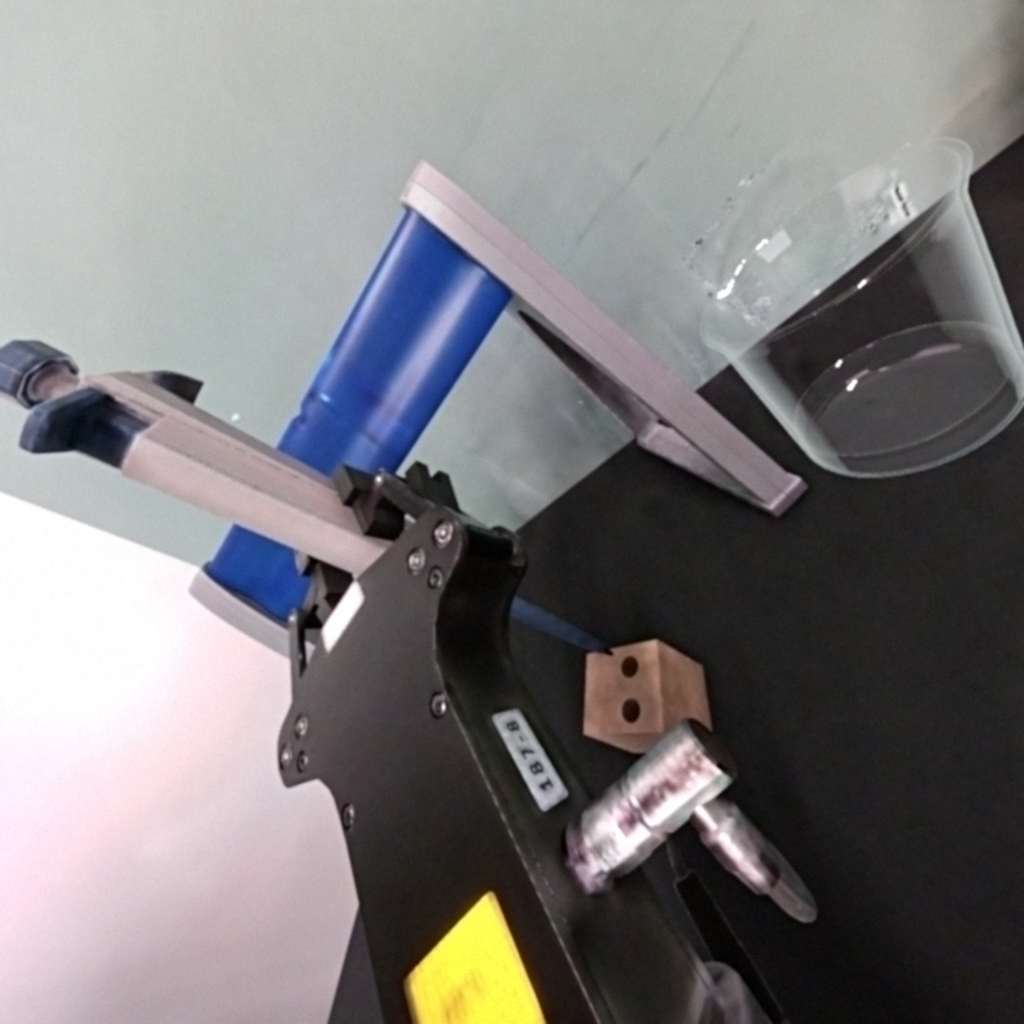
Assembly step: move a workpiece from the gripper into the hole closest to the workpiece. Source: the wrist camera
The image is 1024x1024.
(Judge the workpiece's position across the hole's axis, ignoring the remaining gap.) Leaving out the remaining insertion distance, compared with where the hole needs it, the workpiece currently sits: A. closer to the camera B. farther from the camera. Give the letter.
A

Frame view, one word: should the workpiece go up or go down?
down

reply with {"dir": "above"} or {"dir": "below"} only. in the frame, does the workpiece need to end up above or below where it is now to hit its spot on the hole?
{"dir": "below"}
